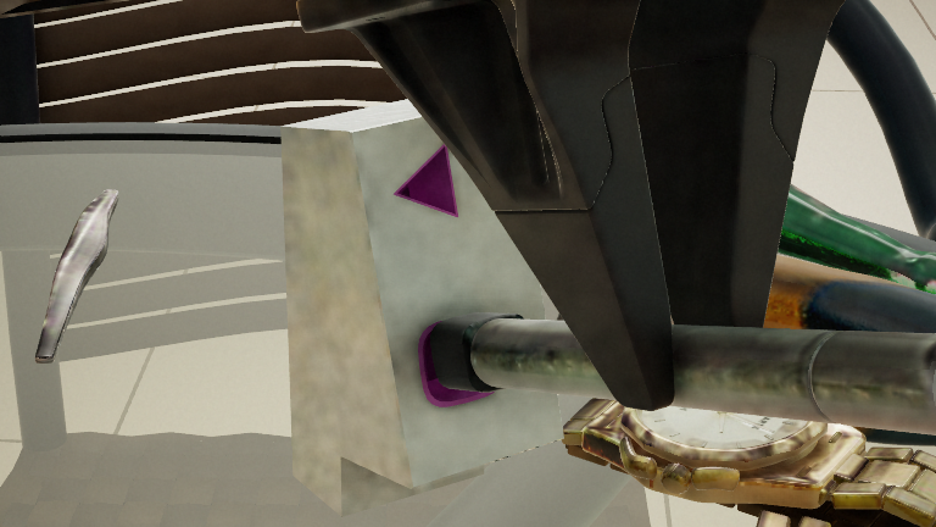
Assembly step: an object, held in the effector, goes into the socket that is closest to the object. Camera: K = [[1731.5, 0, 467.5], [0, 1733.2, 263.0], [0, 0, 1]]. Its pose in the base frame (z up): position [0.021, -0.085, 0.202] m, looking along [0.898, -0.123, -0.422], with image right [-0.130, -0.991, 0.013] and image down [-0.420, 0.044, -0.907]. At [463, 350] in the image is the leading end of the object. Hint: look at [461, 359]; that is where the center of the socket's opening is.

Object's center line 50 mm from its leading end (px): [605, 360]
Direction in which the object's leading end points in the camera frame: [-0.47, 0.01, 0.88]

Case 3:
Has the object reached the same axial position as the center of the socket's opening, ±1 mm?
Yes
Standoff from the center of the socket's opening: 0.9 mm
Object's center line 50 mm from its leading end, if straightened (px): [607, 392]
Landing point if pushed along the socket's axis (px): [461, 349]

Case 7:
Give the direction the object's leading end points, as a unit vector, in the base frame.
[0.85, 0.36, -0.39]

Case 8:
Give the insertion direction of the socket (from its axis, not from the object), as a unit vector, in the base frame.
[0.89, 0.36, -0.29]

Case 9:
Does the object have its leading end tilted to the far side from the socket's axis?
Yes

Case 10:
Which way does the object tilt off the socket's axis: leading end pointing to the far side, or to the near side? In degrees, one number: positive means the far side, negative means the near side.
+2

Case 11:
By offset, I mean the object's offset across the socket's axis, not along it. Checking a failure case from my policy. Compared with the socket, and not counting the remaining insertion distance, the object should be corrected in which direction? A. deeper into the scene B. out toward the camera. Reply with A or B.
A

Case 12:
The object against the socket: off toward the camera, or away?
toward the camera

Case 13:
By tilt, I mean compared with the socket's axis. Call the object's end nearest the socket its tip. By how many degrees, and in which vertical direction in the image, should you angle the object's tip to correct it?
6° up

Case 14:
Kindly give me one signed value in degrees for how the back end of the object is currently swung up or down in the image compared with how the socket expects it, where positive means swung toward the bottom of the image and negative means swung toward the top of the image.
-6°

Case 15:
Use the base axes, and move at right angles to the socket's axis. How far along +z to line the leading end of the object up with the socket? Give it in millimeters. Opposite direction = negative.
-1.9
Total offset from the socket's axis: 2.0 mm
